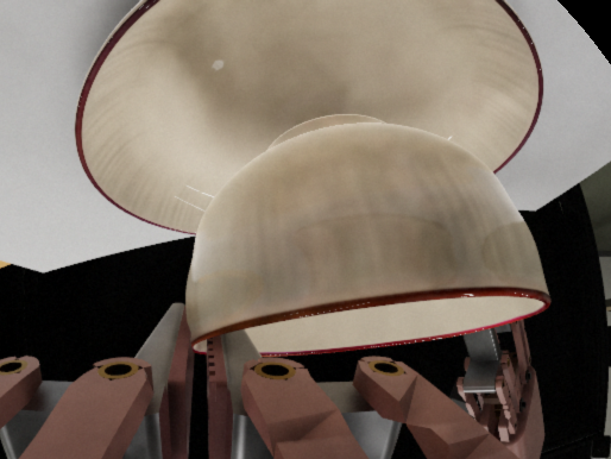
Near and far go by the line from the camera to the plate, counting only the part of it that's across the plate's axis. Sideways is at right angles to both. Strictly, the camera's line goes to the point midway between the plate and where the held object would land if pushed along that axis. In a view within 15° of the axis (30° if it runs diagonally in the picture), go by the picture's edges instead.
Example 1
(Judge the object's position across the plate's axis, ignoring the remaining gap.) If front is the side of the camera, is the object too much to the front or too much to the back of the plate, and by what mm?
Too much to the front, 4.2 mm.

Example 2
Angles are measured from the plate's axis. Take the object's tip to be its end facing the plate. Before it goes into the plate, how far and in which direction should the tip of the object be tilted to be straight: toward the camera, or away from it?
5° toward the camera

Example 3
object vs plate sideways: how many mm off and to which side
2.7 mm, right

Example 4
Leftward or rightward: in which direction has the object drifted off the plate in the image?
Rightward
